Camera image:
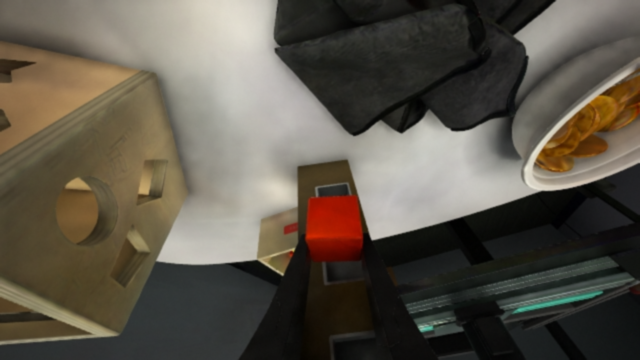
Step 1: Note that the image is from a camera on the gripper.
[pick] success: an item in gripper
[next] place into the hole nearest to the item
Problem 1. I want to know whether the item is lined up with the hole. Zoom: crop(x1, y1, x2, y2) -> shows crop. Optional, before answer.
crop(300, 180, 410, 290)
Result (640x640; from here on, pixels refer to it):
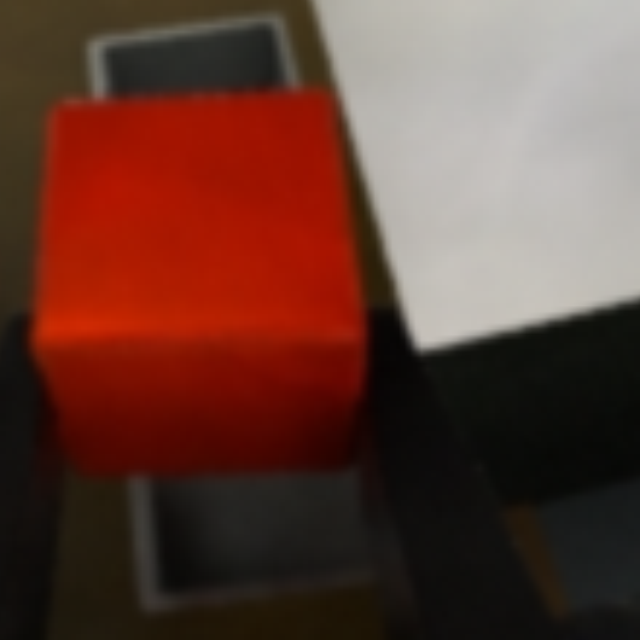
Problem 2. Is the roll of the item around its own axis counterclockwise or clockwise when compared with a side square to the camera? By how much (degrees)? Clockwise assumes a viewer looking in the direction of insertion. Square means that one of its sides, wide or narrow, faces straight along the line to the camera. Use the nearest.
4° clockwise
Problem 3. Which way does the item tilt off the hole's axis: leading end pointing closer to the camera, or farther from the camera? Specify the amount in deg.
0°
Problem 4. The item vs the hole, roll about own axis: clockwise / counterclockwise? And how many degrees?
6° clockwise
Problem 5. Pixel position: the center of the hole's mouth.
[260, 458]
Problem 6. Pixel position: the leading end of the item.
[208, 351]
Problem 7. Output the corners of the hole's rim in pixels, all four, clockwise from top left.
[131, 367], [352, 338], [408, 562], [154, 595]
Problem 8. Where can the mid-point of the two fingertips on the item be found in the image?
[190, 325]
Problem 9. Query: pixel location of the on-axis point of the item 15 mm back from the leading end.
[200, 281]
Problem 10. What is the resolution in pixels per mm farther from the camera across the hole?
7.6
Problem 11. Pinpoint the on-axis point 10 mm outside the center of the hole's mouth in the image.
[258, 425]
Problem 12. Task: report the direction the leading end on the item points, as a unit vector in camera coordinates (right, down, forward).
[0.11, 0.70, 0.71]
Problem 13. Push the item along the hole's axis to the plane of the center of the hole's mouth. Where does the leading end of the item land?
[221, 464]
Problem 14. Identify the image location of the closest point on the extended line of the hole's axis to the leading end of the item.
[253, 344]
